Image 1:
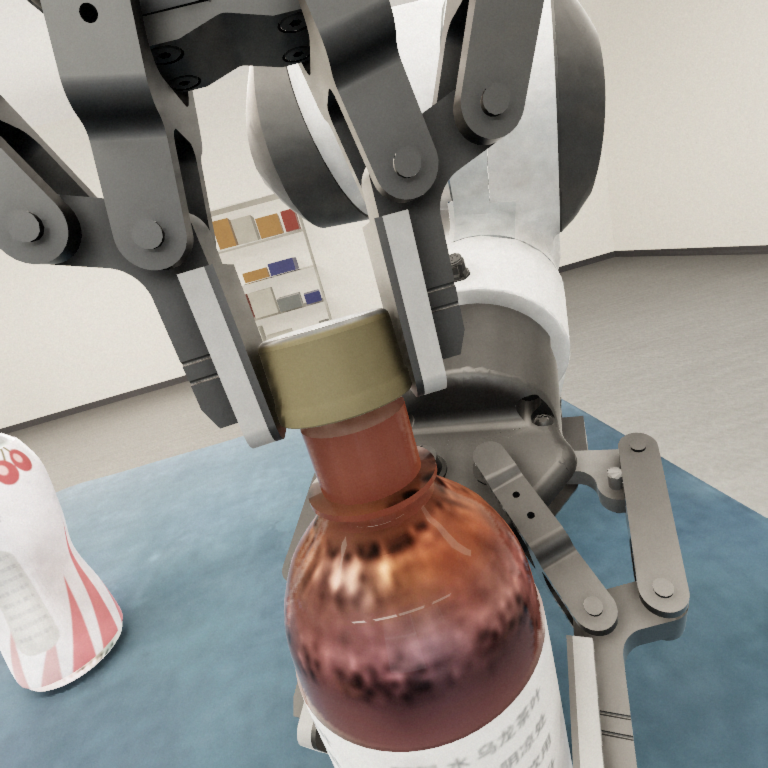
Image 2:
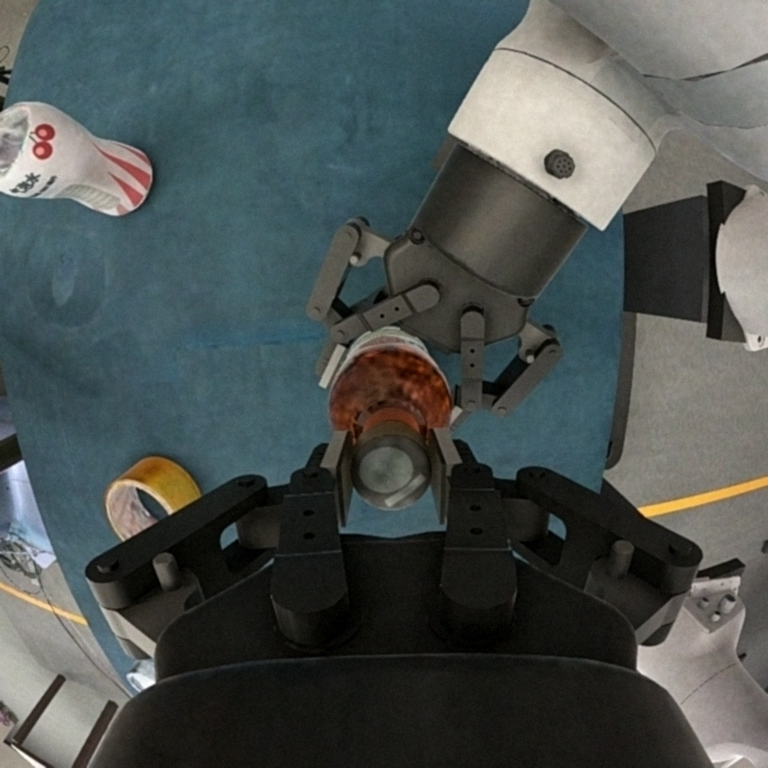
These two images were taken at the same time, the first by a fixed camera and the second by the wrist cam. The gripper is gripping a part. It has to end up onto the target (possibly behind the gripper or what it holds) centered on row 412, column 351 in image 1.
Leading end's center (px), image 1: [346, 402]
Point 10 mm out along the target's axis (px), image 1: [339, 372]
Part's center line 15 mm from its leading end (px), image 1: [326, 338]
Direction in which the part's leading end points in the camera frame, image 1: [0.27, 0.94, 0.20]
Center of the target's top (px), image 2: [391, 449]
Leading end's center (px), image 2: [390, 458]
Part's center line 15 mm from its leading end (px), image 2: [391, 471]
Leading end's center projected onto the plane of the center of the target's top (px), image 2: [390, 454]
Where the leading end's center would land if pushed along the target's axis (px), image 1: [350, 416]
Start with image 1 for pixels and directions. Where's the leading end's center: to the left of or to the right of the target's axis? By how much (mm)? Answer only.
Left, 0.5 mm
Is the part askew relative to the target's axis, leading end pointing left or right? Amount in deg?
0°
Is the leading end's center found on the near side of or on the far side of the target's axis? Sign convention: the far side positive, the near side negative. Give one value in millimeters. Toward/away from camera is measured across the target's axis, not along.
-2.5
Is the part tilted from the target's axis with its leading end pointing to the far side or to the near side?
Near side
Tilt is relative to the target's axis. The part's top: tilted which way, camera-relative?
Away from the camera.
